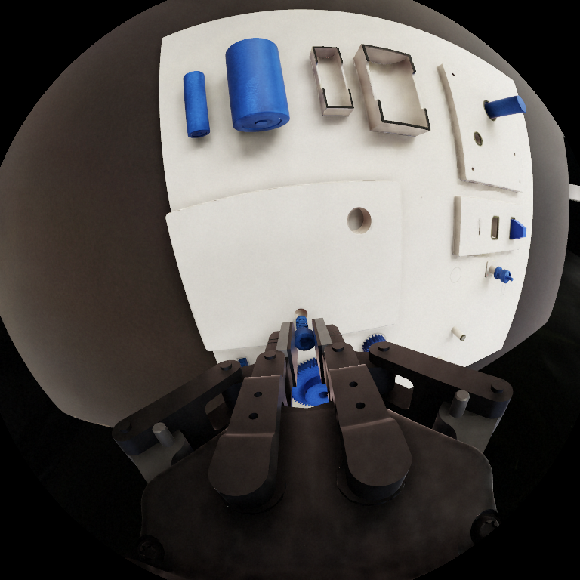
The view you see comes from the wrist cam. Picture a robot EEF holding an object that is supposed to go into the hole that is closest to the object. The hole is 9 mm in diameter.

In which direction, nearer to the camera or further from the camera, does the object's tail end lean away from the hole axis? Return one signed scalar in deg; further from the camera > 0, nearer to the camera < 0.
-4
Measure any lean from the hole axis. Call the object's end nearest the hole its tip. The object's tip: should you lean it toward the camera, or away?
toward
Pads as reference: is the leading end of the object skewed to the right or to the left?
Left
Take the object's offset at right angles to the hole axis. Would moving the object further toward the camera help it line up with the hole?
Yes
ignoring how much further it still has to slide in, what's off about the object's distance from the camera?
it's too far
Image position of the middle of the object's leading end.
(301, 320)
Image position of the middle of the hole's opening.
(300, 314)
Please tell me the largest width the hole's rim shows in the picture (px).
13
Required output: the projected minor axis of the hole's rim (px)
11
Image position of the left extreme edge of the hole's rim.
(294, 315)
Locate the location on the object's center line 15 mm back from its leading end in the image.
(303, 331)
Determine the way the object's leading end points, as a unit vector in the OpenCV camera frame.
[-0.03, -0.33, 0.94]
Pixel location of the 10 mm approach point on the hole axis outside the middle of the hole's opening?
(302, 322)
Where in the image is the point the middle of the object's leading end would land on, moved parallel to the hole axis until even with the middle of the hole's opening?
(301, 319)
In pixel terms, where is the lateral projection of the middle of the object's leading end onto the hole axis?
(301, 315)
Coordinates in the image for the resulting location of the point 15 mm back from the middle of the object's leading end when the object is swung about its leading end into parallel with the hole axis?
(303, 332)
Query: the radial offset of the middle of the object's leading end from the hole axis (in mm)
4
